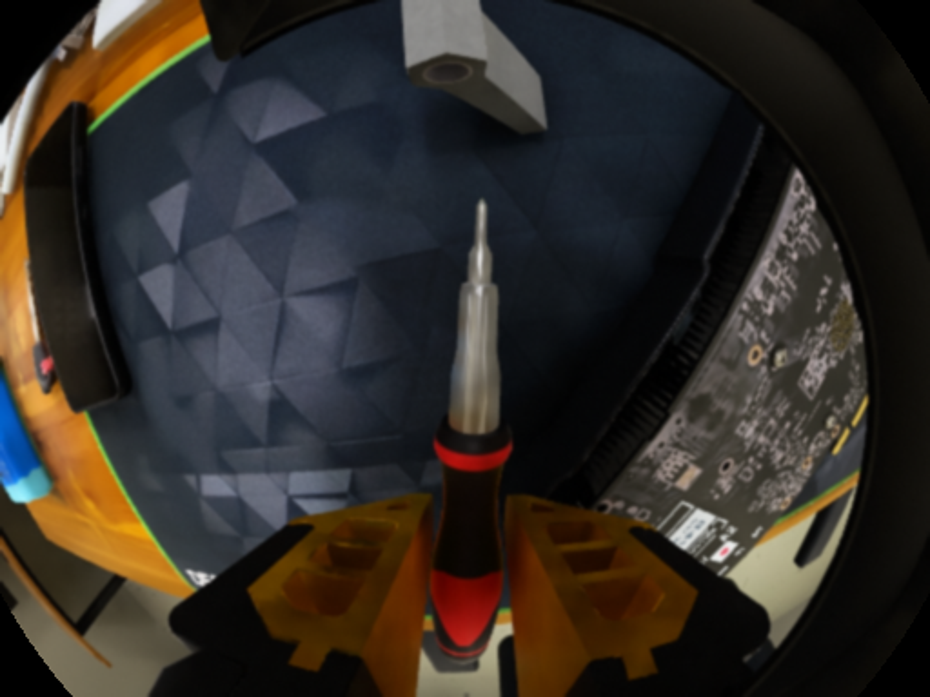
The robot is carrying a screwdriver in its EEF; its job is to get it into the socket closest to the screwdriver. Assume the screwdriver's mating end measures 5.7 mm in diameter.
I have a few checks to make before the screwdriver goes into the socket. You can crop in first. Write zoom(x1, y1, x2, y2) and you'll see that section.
zoom(300, 0, 690, 390)
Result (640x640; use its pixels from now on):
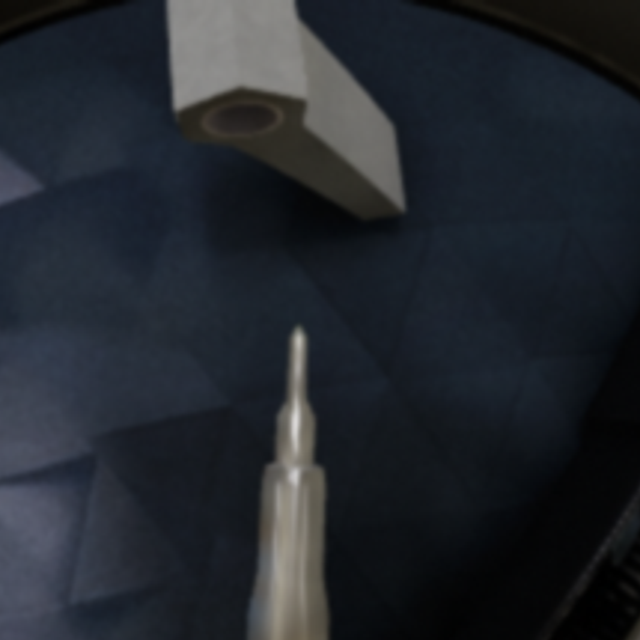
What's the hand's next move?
Swing the screwdriver's back end 7 degrees right, pivoting on its leading end. Move the screwdriver 4 mm left and 2 mm to the far side. Then push it straight in.
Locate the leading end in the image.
(298, 324)
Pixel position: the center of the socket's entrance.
(242, 119)
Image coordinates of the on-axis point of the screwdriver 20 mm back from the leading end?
(292, 510)
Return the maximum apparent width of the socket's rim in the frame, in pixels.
72
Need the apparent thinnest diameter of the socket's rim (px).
30
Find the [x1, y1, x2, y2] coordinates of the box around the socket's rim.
[206, 103, 278, 134]
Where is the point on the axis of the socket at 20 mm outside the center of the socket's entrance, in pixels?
(257, 278)
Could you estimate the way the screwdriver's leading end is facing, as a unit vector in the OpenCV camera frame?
[0.03, -0.96, -0.27]
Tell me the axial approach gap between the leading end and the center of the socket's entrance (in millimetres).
26
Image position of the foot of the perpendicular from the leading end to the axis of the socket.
(262, 330)
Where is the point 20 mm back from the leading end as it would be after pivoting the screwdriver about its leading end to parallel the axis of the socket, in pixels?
(314, 509)
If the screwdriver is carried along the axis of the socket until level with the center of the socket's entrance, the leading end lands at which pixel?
(276, 109)
